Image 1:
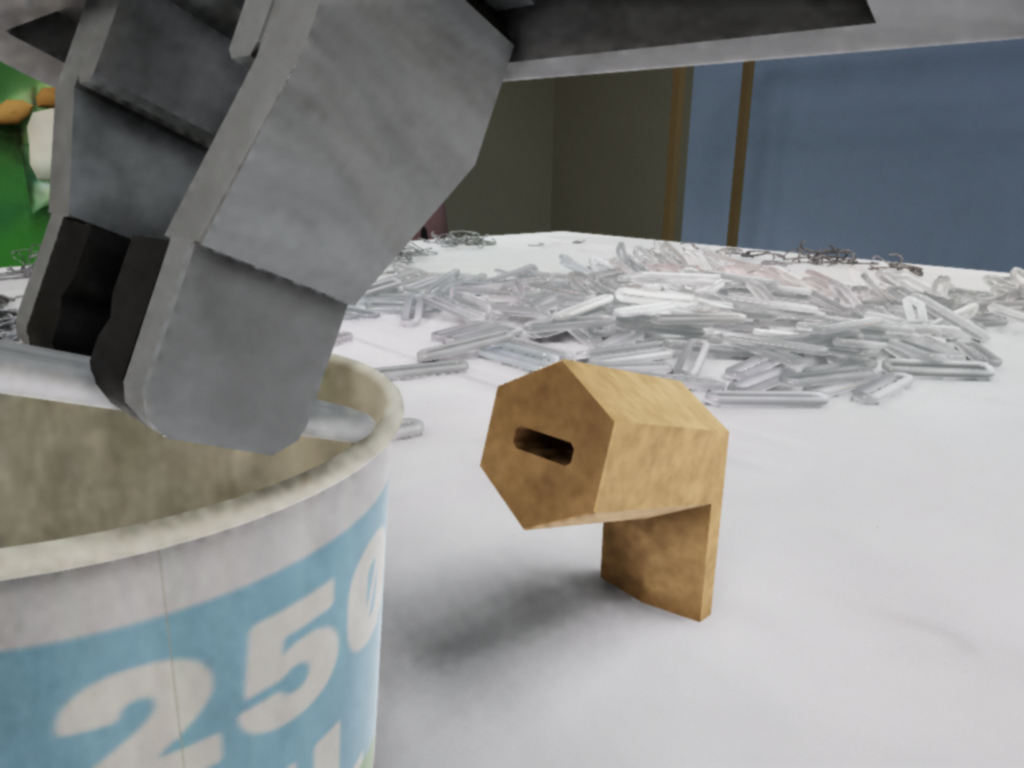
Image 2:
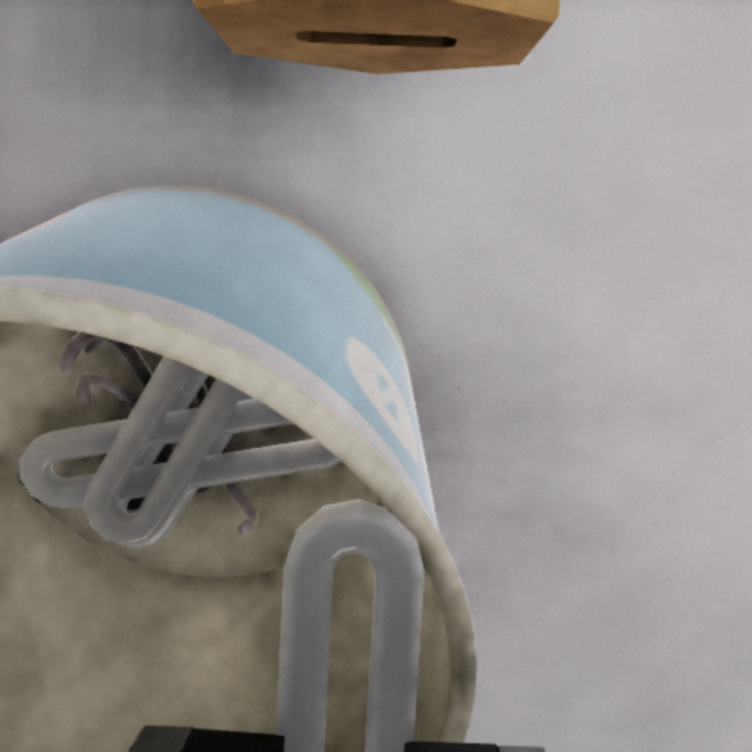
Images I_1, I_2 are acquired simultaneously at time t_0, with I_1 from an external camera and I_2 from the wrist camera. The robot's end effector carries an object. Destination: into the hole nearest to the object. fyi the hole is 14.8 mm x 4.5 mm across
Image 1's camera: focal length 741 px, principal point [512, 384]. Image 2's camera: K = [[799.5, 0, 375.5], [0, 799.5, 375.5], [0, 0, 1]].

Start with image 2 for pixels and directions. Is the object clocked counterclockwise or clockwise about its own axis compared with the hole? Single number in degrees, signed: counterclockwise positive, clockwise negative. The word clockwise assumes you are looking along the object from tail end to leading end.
1

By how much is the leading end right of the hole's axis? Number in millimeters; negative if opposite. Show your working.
Leading end at [358, 501], hole at [376, 39]
Gap along the axis ≈ 44.3 mm
Pushed straight in, it lands at [375, 34]
Its miss has a component of 0.8 px left
Scale that way ≈ 10.91 px/mm
Offset = 0.8 / 10.91 = 0.1 mm
Answer: -0.1

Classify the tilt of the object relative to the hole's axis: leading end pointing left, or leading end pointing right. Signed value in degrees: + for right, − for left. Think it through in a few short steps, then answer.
Leading end at [358, 501]
20 mm back along its center line: [347, 691]
If it were straight, that would be at [351, 683]
The difference has a component of 3.5 px left
At about 9.61 px/mm, that's 3.5 / 9.61 = 0.4 mm
Its tail end leans asin(0.4 / 20) = 1° that way, so its leading end points right
Answer: 1

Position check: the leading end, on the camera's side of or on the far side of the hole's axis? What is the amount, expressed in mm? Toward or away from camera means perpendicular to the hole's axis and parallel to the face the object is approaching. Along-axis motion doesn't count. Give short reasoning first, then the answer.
Image 2: leading end at [358, 501], hole at [376, 39]
Image 1: leading end at [364, 425], hole at [542, 445]
Let g be the gap along the axis, d the offset away from image 2's camera, and s the offset to the right in image 2
s ≈ -0.1 mm
In image 2 it looks 42.9 mm out along the axis: 0.98 g + 0.21 d = 42.9
In image 1 it looks -2.0 mm across the axis (down is positive): 0.97 d + 0.25 s = -2.0
Solving: g = 44.2 mm, d = -2.0 mm
Answer: camera's side, 2.0 mm

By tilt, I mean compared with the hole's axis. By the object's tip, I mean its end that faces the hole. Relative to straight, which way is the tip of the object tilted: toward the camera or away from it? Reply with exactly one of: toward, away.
away

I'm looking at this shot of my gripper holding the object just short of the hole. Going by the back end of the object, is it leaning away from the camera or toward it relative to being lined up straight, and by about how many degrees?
Toward the camera, 5°
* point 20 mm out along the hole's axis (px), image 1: [472, 442]
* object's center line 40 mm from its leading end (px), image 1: [78, 377]
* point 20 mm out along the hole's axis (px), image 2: [367, 257]
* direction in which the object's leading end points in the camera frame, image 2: [0.06, -0.99, -0.10]
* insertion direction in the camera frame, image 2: [0.04, -0.98, -0.18]
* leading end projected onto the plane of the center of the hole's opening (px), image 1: [544, 435]

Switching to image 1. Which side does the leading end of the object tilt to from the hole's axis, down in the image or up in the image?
down

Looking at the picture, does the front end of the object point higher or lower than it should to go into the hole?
lower

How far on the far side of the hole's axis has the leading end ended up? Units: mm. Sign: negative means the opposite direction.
-0.4
